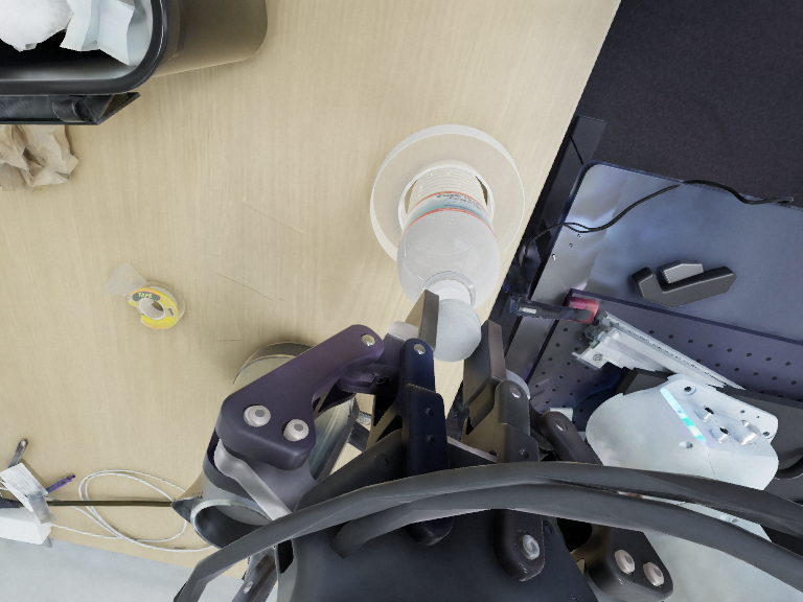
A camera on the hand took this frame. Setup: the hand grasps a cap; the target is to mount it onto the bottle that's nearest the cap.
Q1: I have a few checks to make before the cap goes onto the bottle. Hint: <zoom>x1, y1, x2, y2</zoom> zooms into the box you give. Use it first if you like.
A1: <zoom>410, 240, 530, 360</zoom>
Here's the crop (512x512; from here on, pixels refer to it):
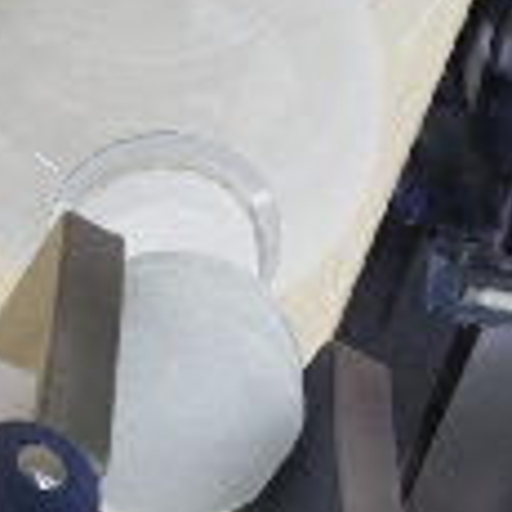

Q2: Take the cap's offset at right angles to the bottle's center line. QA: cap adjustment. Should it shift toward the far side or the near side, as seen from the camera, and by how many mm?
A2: Far side, 2.1 mm
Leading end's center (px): (169, 364)
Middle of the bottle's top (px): (165, 287)
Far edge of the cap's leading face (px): (171, 472)
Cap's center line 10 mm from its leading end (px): (173, 414)
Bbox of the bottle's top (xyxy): [72, 205, 258, 364]
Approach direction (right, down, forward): [0.09, -0.51, 0.86]
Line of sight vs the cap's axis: 31°
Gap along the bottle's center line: 19.5 mm
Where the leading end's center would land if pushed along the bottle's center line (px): (167, 271)
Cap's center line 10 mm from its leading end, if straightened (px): (170, 418)
